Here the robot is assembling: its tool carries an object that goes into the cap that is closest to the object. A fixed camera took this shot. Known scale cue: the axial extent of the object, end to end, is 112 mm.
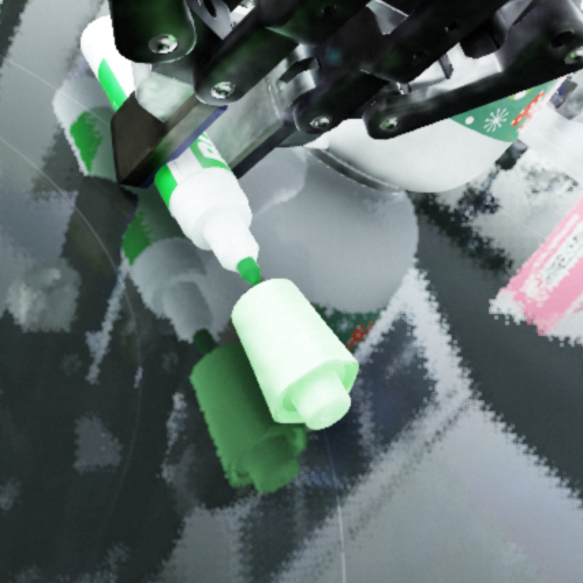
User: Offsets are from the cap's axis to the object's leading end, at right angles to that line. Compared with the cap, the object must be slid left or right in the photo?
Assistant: Left

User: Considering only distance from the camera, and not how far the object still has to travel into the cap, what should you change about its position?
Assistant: Move it farther from the camera
